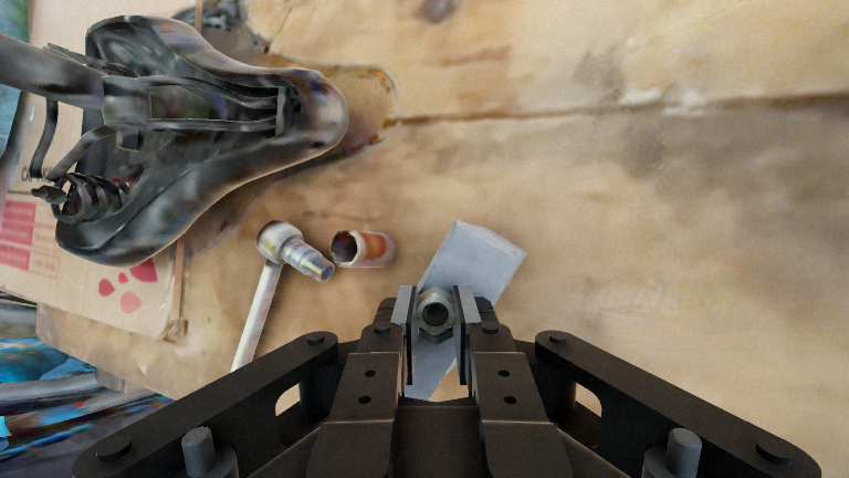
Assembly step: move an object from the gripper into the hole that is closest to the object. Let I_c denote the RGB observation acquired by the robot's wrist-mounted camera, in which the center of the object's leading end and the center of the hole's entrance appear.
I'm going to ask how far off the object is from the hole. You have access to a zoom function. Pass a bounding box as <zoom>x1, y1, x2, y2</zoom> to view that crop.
<zoom>340, 220, 510, 390</zoom>
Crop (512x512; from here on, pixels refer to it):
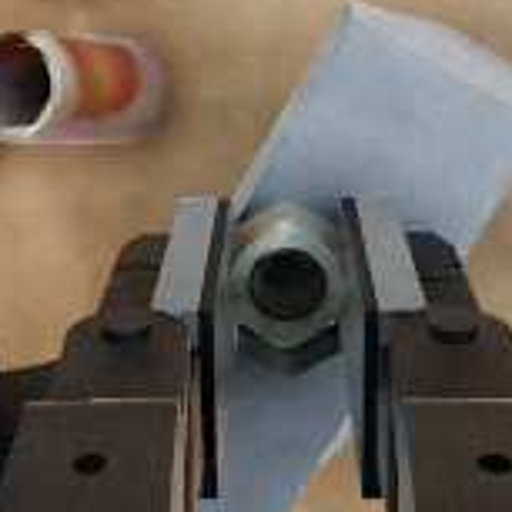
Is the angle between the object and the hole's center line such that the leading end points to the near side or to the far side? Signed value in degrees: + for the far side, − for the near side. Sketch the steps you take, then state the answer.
Leading end at (286, 258)
10 mm back along its center line: (286, 284)
If it were straight, that would be at (287, 288)
The difference has a component of 4.2 px to the near side
At about 7.34 px/mm, that's 4.2 / 7.34 = 0.6 mm
Its back end leans asin(0.6 / 10) = 3° that way, so its leading end points to the far side
=> 3
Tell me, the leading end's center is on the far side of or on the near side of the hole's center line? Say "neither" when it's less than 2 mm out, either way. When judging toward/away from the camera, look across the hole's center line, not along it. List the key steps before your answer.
Leading end at (286, 258), hole at (290, 319)
Gap along the axis ≈ 3.9 mm
Pushed straight in, it lands at (285, 247)
Its miss has a component of 72.1 px to the near side
Scale that way ≈ 6.68 px/mm
Offset = 72.1 / 6.68 = 10.8 mm
=> Near side
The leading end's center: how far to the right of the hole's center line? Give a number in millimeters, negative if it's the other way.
-0.4
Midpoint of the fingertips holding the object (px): (287, 287)
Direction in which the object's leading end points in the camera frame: [0.02, -0.16, 0.99]
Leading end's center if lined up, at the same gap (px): (290, 332)
